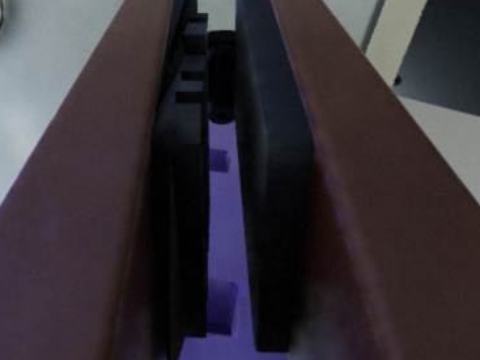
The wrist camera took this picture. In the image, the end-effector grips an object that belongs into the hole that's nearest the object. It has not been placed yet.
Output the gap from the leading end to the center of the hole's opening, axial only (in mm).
35 mm

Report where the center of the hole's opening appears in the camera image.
x=209, y=303

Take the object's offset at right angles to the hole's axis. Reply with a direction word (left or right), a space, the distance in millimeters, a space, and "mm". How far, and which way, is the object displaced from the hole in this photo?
left 3 mm

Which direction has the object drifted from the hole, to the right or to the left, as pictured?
It has drifted to the left.

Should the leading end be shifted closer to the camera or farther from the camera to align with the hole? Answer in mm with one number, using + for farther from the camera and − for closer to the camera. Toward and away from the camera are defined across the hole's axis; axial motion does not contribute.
-5

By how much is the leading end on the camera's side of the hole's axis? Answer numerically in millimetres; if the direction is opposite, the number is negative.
-5

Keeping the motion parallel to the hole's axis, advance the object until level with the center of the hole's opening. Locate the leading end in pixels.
x=197, y=276

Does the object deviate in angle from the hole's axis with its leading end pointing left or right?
Right

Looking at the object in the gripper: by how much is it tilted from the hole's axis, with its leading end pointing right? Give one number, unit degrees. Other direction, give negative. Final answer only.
+4.0

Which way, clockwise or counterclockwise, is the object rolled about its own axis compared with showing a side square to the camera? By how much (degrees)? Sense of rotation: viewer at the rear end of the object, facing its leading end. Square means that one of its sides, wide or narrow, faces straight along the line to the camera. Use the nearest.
Counterclockwise, 3.7°

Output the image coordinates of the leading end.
x=221, y=113

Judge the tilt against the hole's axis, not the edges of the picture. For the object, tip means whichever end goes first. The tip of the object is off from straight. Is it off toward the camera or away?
away

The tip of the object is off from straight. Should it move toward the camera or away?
toward

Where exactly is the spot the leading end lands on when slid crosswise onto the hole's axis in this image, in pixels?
x=236, y=131

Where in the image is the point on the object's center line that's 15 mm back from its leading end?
x=222, y=50

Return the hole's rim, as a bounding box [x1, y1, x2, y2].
[178, 275, 240, 336]

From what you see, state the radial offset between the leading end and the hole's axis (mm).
6 mm
